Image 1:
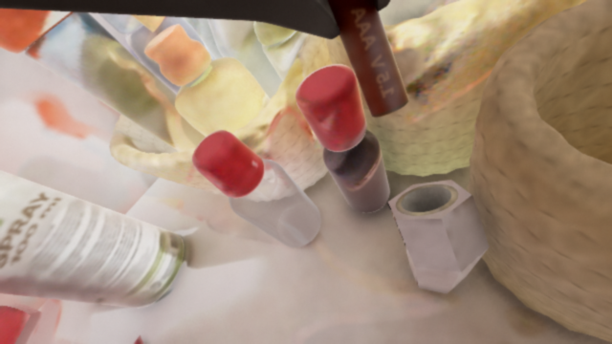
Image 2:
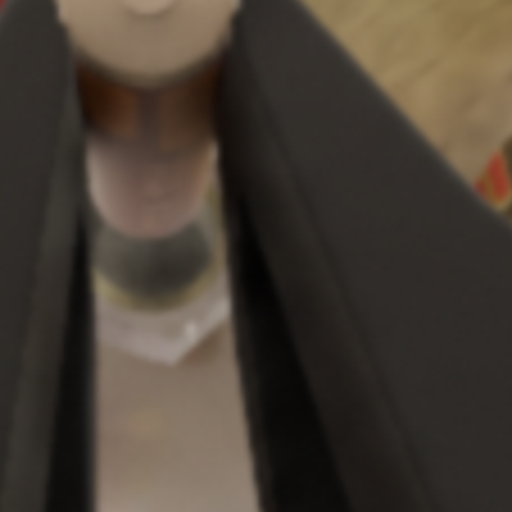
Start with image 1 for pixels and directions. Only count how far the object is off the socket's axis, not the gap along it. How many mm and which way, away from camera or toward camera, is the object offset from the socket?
3 mm toward the camera.
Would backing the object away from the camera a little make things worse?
No
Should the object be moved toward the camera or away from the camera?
away from the camera
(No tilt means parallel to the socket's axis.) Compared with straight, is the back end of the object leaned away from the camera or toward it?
Toward the camera
